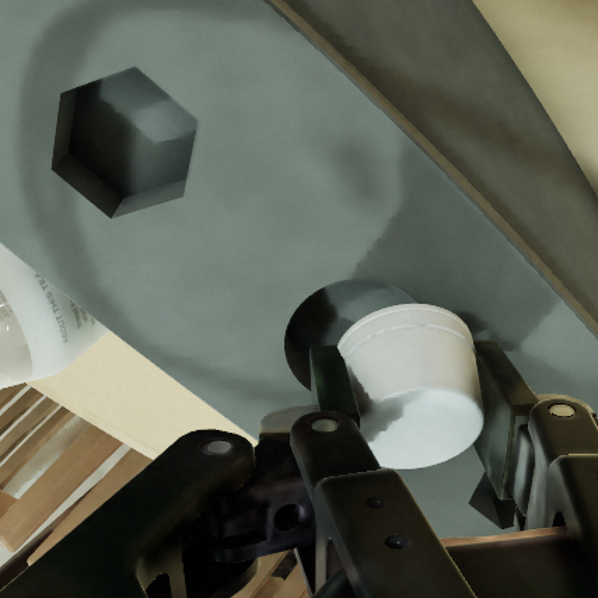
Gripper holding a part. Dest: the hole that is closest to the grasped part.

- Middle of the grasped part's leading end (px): (403,353)
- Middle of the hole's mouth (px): (357,344)
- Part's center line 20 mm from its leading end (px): (416,421)
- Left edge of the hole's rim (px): (286,358)
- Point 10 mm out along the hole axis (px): (360,366)
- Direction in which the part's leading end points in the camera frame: [-0.01, -0.66, 0.75]
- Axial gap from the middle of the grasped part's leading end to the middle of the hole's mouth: 9.9 mm
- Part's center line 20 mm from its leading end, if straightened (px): (416,403)
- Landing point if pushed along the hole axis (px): (398,331)
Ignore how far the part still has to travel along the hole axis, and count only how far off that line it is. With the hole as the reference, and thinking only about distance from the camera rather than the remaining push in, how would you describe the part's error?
Closer to the camera than the target
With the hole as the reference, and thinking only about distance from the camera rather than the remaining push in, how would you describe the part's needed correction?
Further from the camera
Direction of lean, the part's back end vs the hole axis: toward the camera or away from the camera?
Away
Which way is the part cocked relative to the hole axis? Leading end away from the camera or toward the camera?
Toward
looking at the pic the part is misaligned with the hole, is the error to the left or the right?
to the right
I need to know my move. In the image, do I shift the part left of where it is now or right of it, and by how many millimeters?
Left of it, 10.6 mm
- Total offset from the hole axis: 10.6 mm
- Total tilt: 15 degrees
